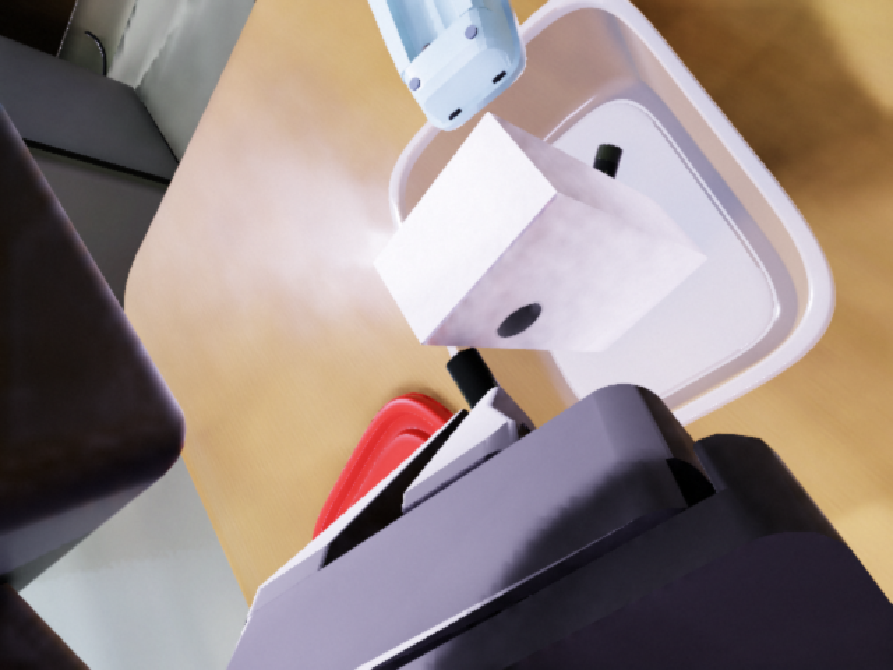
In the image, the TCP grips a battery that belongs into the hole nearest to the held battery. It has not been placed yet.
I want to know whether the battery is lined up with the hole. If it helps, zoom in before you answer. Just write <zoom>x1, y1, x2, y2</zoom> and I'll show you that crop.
<zoom>330, 220, 580, 470</zoom>
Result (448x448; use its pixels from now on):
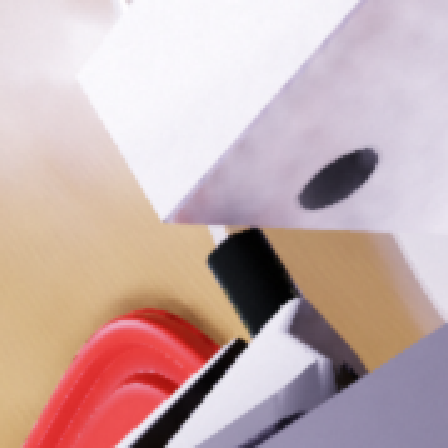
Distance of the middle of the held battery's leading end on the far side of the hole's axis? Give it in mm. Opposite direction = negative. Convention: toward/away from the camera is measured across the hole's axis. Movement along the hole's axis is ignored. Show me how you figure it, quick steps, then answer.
Leading end at (228, 238), hole at (338, 180)
Gap along the axis ≈ 1.1 mm
Pushed straight in, it lands at (225, 233)
Its miss has a component of 18.8 px towards the camera
Scale that way ≈ 2.55 px/mm
Offset = 18.8 / 2.55 = 7.4 mm
Answer: -7.4
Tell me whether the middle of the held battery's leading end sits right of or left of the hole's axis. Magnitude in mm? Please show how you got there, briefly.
Leading end at (228, 238), hole at (338, 180)
Gap along the axis ≈ 1.1 mm
Pushed straight in, it lands at (225, 233)
Its miss has a component of 123.3 px left
Scale that way ≈ 6.22 px/mm
Offset = 123.3 / 6.22 = 19.8 mm
Answer: left, 19.8 mm
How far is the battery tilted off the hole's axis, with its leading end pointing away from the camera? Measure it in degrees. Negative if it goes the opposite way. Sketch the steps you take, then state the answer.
If it were straight, the battery would be seen about 66° from end-on
It's seen about 73° from end-on
Its back end leans 73 - 66 = 7° away from the camera, so its leading end points towards the camera
Answer: -7
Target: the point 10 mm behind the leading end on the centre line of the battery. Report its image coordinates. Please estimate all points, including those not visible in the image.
(261, 290)
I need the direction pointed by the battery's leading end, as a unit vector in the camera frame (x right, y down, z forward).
[-0.50, -0.80, 0.32]
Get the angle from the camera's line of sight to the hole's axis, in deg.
66 deg
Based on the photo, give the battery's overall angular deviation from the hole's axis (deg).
8 deg
